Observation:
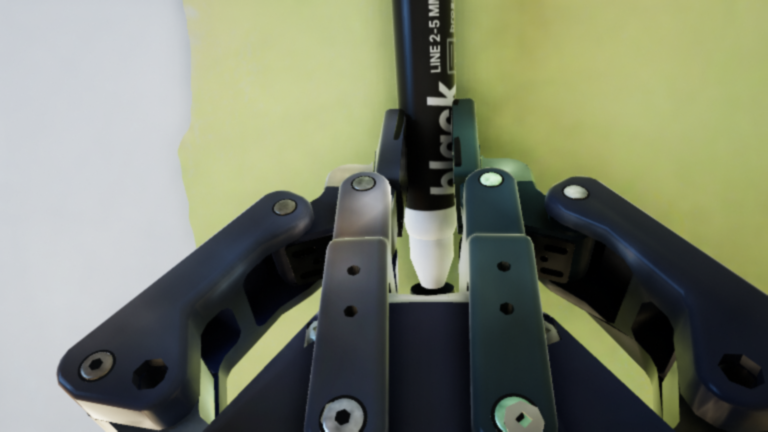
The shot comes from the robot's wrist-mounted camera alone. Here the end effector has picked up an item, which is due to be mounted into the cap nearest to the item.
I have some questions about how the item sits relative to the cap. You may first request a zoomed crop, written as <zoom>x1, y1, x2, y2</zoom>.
<zoom>360, 150, 530, 320</zoom>
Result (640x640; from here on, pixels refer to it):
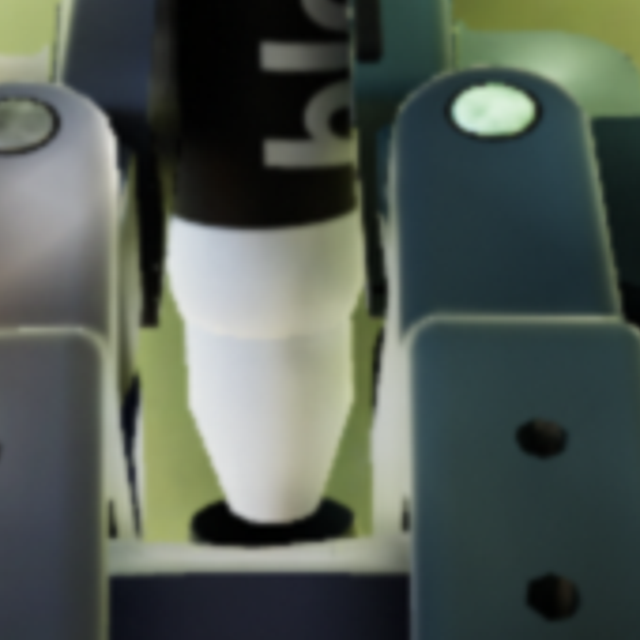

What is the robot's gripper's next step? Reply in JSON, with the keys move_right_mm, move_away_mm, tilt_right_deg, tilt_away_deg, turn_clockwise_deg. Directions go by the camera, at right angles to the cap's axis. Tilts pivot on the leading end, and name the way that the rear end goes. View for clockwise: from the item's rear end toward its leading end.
{"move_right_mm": -0.3, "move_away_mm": -1.6, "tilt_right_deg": -1, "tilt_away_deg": 5, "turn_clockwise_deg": 0}

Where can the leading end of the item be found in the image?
(274, 503)

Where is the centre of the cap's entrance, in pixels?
(271, 523)

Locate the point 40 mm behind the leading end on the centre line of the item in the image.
(259, 69)

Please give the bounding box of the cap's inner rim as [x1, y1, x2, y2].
[190, 494, 353, 554]

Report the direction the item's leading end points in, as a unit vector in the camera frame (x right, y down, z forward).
[0.06, 0.95, 0.30]

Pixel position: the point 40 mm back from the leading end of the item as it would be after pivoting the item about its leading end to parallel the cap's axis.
(251, 63)

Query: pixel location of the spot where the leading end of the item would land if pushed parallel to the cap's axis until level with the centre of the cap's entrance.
(274, 516)
